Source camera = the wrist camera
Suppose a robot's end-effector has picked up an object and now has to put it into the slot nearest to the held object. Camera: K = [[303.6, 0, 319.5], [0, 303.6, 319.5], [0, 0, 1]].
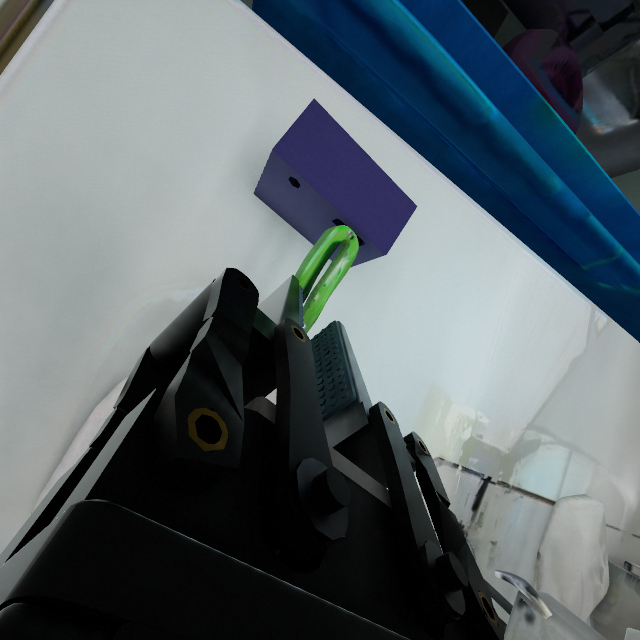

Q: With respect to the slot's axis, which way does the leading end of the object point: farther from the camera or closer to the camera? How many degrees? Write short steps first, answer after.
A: If it were straight, the object would be seen about 61° from end-on
It's seen about 58° from end-on
Its rear end leans 61 - 58 = 3° closer to the camera, so its leading end points farther from the camera
=> 3° farther
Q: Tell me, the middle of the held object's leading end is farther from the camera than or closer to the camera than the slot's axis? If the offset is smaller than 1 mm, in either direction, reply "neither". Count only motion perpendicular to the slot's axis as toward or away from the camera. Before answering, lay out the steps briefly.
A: Leading end at (349, 231), slot at (349, 232)
Gap along the axis ≈ 6.3 mm
Pushed straight in, it lands at (355, 223)
Its miss has a component of 11.0 px closer to the camera
Scale that way ≈ 0.87 px/mm
Offset = 11.0 / 0.87 = 12.6 mm
=> Closer
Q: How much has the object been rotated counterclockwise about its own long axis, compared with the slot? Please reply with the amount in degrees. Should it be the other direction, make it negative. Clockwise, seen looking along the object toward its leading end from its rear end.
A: -14
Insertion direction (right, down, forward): [0.54, -0.81, 0.22]
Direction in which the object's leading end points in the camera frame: [0.51, -0.82, 0.27]
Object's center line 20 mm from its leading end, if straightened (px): (331, 258)
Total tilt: 3°
